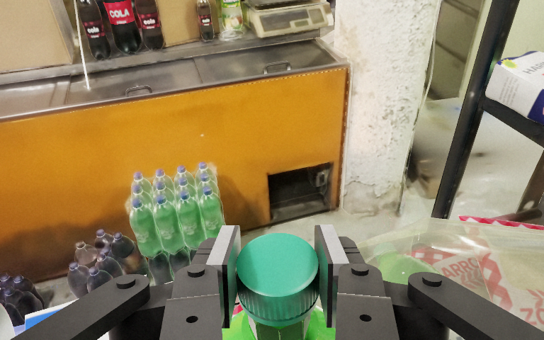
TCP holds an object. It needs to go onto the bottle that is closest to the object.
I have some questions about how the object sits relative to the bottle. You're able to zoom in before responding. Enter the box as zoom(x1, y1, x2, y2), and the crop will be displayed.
zoom(210, 210, 340, 340)
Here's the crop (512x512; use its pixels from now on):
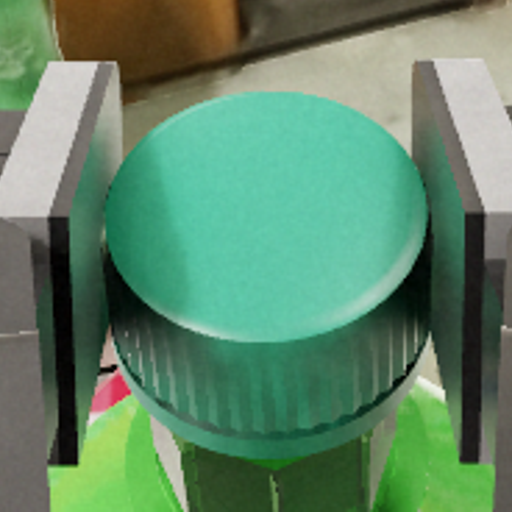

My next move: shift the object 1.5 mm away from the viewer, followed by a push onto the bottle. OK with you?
Yes. It's already straight, so go ahead.

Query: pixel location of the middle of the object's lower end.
(271,313)

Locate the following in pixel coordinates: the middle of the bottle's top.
(271,365)

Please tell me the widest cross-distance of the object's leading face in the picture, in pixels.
321 px

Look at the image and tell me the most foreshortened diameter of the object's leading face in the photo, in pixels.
268 px

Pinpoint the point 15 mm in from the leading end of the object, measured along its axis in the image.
(265,210)

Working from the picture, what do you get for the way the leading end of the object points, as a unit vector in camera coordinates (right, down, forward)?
[0.05, 0.81, 0.58]

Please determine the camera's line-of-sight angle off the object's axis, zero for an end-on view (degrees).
37°

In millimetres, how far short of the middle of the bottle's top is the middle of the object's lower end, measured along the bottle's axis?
10.6 mm

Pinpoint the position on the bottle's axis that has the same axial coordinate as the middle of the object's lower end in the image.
(266,300)

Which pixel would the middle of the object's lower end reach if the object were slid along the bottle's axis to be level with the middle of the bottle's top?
(275,378)
